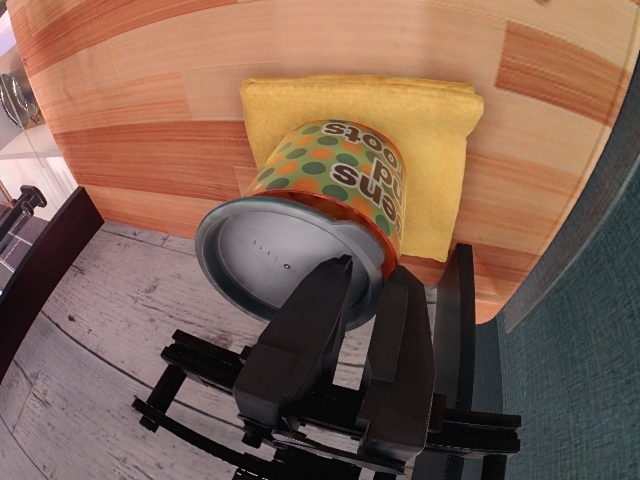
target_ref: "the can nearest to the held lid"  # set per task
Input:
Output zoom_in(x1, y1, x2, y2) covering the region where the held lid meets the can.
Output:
zoom_in(100, 110, 430, 440)
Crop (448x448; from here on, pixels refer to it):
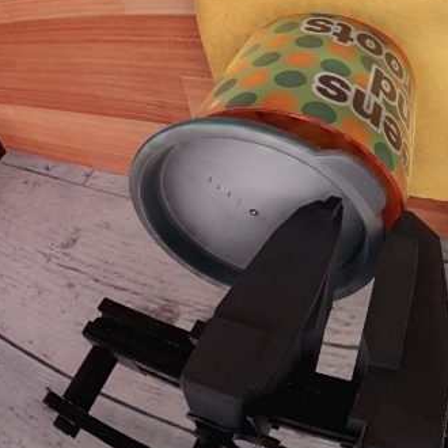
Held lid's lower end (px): (256, 214)
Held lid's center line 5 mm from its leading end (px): (250, 229)
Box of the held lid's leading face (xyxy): [157, 124, 366, 277]
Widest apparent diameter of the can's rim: 234 px
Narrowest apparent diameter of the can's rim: 142 px
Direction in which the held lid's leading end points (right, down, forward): [0.23, -0.67, 0.71]
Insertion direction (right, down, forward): [0.26, -0.72, 0.64]
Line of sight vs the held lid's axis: 52°
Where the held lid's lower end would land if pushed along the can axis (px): (263, 198)
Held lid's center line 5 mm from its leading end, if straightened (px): (250, 230)
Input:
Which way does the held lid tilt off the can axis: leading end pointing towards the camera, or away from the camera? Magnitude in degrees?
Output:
5° away
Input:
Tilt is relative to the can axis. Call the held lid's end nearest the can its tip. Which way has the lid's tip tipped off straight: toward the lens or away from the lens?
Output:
Away from the lens, by 5°.
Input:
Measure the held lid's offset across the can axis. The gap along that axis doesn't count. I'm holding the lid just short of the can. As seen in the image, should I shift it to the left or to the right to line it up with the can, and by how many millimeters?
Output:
To the right, 5 mm
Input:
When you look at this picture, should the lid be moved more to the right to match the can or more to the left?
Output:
right
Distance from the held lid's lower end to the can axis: 0.005 m
